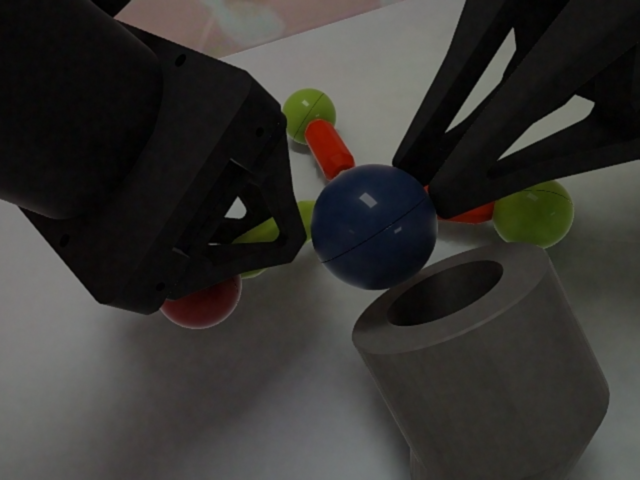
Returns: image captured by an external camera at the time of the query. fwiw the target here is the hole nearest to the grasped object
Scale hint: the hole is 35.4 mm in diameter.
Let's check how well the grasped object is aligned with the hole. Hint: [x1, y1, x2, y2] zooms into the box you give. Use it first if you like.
[220, 40, 500, 320]
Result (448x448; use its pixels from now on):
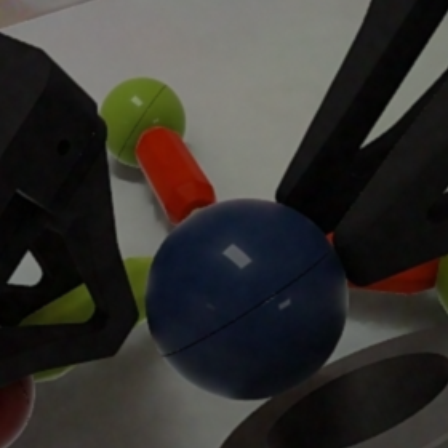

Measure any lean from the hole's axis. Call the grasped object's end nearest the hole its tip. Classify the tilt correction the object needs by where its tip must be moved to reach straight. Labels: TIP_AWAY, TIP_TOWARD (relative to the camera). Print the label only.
TIP_AWAY

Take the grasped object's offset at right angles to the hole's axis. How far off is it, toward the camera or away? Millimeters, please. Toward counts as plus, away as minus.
+2.9 mm

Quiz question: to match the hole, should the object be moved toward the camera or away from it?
Away from it
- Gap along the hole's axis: 8.7 mm
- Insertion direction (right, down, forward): [0.47, 0.87, 0.14]
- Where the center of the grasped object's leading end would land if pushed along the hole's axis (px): (320, 425)
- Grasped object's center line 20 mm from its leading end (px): (236, 287)
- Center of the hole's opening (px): (356, 402)

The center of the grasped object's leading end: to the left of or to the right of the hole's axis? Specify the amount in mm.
7.3 mm left

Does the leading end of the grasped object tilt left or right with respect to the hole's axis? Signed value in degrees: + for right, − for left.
+6

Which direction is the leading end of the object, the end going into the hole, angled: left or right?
right
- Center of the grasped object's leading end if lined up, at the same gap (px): (334, 360)
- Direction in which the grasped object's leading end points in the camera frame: [0.55, 0.83, 0.07]
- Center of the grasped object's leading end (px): (298, 382)
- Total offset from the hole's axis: 7.9 mm
